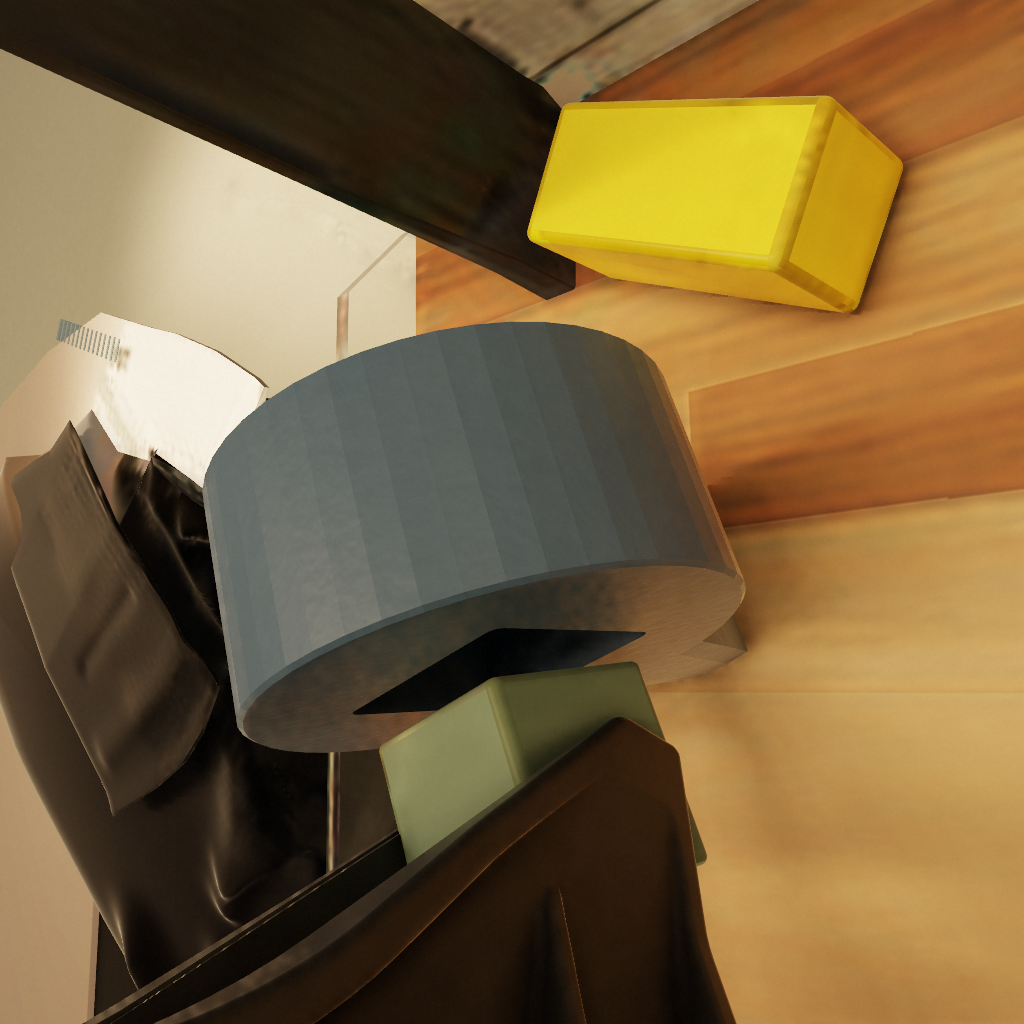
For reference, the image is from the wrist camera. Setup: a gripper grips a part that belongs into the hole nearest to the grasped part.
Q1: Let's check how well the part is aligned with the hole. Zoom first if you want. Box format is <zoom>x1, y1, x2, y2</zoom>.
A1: <zoom>190, 390, 750, 950</zoom>
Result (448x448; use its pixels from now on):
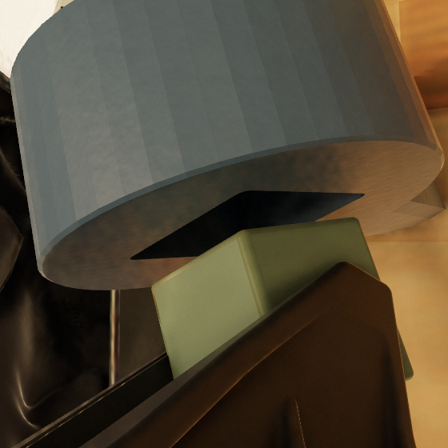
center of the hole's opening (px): (248, 226)
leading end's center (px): (253, 249)
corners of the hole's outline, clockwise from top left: (125, 260), (243, 190), (369, 193), (252, 253)
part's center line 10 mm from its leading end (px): (269, 302)
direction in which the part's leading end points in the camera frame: [-0.29, -0.89, 0.36]
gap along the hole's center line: 3.9 mm
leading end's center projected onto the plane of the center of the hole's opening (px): (248, 229)
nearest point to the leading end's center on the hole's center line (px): (253, 247)

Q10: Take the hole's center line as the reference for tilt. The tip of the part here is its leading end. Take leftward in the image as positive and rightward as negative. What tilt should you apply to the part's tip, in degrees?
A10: -1.8°

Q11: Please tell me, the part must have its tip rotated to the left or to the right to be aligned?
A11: To the right.

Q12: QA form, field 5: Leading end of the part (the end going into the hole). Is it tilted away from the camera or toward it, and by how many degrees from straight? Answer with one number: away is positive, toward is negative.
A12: -1.8°

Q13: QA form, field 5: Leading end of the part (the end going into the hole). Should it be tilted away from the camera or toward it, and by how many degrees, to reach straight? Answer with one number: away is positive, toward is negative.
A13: 1.8°

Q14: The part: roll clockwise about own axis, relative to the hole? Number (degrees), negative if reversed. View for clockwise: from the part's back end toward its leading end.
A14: -4.9

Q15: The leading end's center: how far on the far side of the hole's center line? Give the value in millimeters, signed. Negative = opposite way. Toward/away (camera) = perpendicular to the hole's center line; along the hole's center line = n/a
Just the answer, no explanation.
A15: +1.8

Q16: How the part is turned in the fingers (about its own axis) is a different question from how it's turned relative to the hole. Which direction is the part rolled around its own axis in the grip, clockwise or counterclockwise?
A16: counterclockwise
